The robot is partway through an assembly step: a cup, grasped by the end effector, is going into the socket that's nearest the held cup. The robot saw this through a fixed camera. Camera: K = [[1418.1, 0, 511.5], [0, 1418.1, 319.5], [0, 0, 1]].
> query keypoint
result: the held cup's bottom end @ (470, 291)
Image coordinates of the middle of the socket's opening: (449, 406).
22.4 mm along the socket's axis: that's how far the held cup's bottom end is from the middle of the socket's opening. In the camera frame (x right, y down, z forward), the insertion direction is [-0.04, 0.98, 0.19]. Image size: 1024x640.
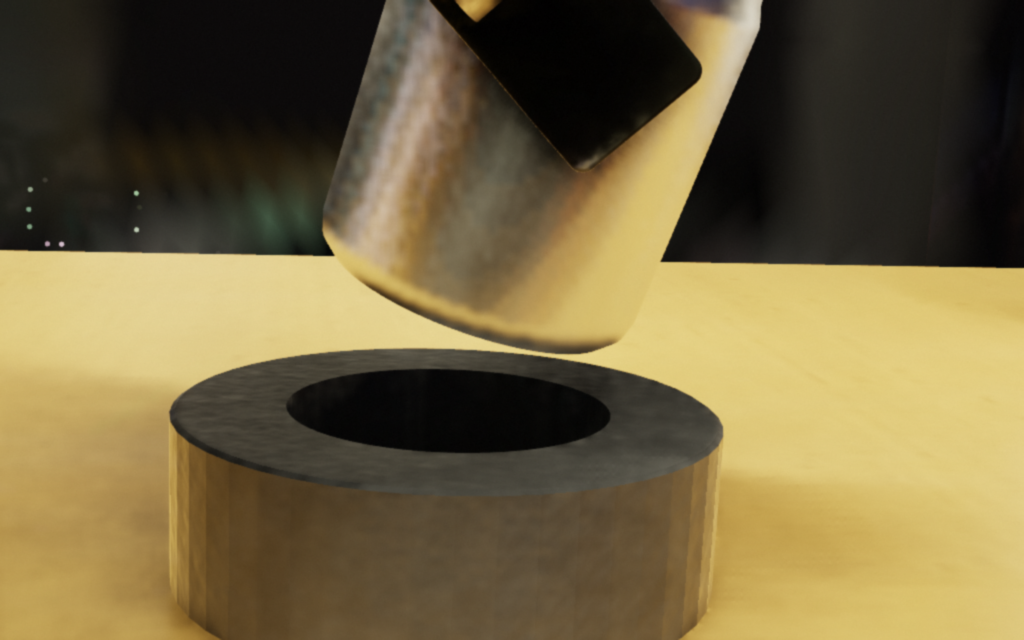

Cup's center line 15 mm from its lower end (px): (500, 206)
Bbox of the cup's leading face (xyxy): [325, 229, 610, 360]
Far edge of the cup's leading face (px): (475, 252)
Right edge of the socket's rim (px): (609, 412)
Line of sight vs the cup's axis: 73°
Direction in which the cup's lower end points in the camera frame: [-0.34, 0.89, 0.29]
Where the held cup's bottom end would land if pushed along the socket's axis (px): (465, 424)
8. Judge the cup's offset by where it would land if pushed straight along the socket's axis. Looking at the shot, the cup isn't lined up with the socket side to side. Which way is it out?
Right
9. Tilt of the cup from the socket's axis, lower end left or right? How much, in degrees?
17° left
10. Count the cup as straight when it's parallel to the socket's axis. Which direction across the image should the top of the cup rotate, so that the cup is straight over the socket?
Left
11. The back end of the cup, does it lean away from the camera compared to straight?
No
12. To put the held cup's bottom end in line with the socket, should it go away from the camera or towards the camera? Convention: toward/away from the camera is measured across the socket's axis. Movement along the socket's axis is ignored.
Away
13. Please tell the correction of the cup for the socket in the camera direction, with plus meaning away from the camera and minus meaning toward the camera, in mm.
+11 mm
